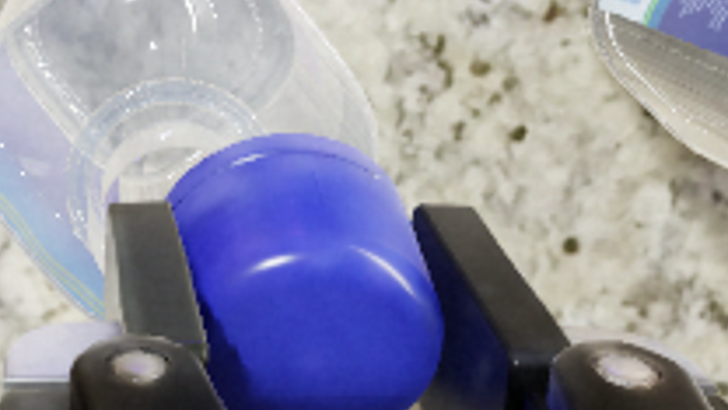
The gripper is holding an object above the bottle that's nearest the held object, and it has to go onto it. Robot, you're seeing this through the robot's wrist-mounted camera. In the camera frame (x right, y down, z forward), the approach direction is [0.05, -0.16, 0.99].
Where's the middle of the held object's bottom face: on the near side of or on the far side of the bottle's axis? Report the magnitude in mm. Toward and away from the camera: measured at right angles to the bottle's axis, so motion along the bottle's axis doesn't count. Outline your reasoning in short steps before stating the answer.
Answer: Leading end at [278, 238], bottle at [179, 224]
Gap along the axis ≈ 22.0 mm
Pushed straight on, it lands at [259, 190]
Its miss has a component of 12.7 px to the near side
Scale that way ≈ 7.13 px/mm
Offset = 12.7 / 7.13 = 1.8 mm
Answer: near side, 1.8 mm

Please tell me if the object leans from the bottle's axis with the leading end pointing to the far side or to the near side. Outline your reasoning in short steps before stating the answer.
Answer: Leading end at [278, 238]
20 mm back along its center line: [306, 350]
If it were straight, that would be at [300, 293]
The difference has a component of 61.3 px to the far side
At about 8.93 px/mm, that's 61.3 / 8.93 = 6.9 mm
Its tail end leans asin(6.9 / 20) = 20° that way, so its leading end points to the near side
Answer: near side

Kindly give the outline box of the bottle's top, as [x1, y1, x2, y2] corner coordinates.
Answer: [87, 134, 272, 312]

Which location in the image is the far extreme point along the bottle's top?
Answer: [203, 310]

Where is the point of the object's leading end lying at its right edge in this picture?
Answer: [404, 209]

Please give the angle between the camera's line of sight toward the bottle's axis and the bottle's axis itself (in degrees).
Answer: 17°

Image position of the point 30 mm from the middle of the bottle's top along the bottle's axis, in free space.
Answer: [191, 298]

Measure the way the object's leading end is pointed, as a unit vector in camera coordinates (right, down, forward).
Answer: [-0.01, -0.48, 0.87]
